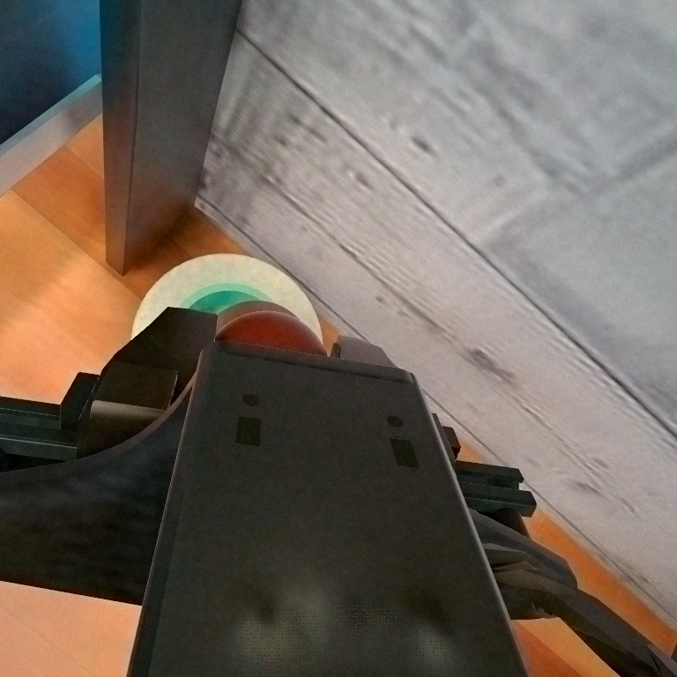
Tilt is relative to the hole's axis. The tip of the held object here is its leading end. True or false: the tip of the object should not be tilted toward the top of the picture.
True

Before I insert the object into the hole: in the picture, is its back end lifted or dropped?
Dropped

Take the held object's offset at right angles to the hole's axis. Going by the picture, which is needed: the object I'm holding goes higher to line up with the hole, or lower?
higher

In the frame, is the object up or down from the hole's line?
It's down from the line in the frame.

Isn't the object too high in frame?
No

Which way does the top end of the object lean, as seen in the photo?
Left

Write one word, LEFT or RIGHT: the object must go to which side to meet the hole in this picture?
LEFT

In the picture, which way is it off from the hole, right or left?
right
